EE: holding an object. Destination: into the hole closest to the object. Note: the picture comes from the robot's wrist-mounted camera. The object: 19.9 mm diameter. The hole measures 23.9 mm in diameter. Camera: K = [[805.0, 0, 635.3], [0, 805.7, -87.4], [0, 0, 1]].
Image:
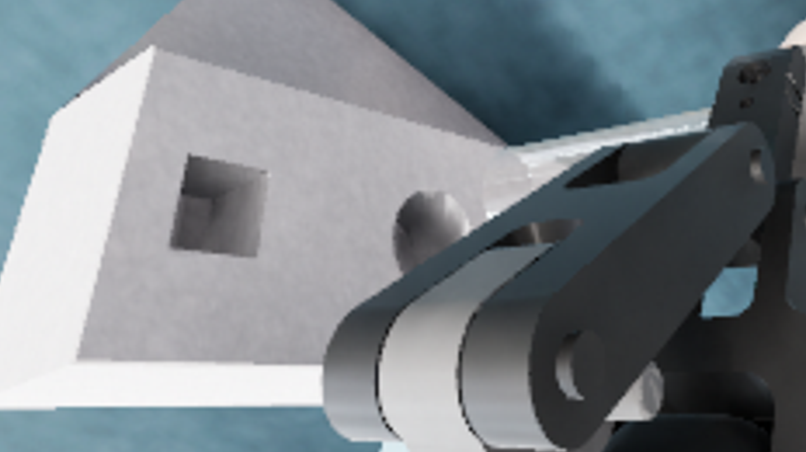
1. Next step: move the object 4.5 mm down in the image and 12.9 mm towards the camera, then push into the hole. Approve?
No. Swing the object's back end 9° up in the image and 3° towards the camera, pivoting on its leading end. Then make that move, and slide it straight in.

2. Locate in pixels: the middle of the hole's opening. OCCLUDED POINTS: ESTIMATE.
(434, 241)

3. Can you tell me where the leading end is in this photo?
(508, 192)

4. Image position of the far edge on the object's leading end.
(532, 182)

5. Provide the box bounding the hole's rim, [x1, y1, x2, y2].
[393, 189, 473, 296]

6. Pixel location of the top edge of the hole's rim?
(420, 190)

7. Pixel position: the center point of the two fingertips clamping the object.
(805, 133)

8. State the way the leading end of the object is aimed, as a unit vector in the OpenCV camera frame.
[-0.86, 0.28, 0.43]

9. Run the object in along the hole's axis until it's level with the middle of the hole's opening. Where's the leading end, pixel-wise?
(467, 207)
